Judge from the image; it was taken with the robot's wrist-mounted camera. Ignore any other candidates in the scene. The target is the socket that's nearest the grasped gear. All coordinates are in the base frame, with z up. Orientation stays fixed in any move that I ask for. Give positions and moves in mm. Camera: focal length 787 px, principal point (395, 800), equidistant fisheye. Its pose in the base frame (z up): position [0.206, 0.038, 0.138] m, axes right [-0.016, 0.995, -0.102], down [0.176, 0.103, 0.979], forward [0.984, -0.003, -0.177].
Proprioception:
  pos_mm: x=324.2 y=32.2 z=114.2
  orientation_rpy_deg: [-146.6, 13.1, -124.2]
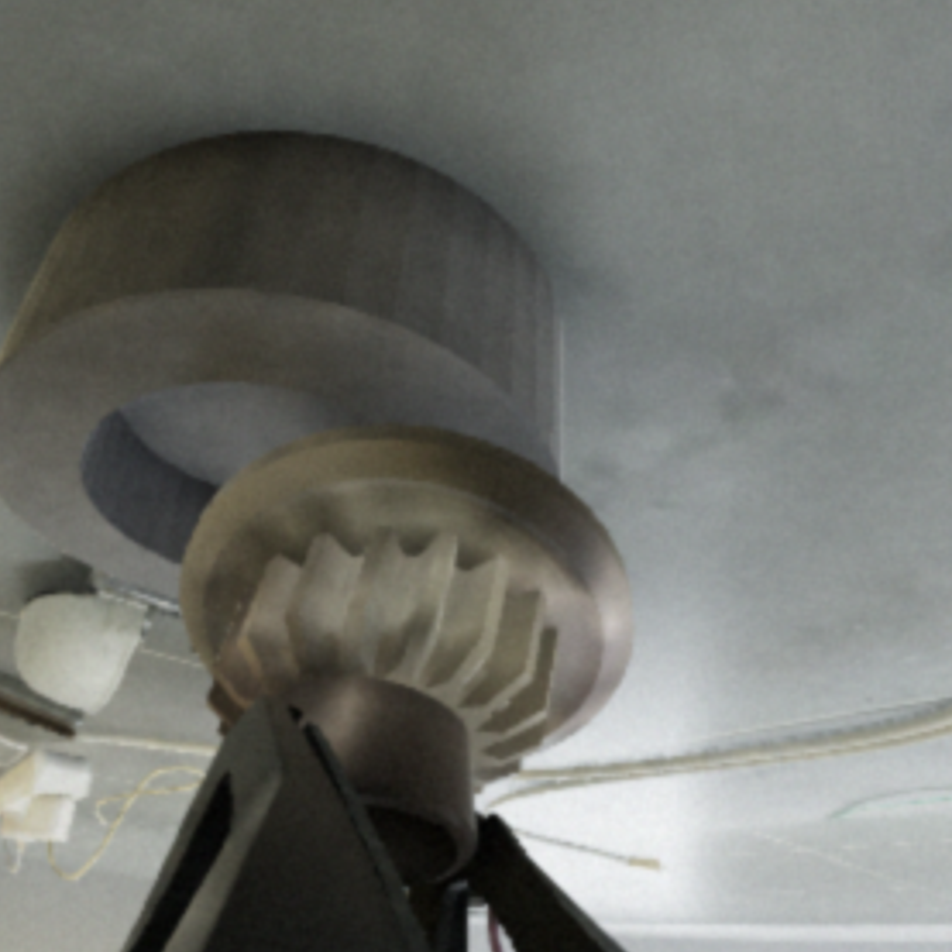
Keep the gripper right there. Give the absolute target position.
x=324.2 y=32.2 z=114.2
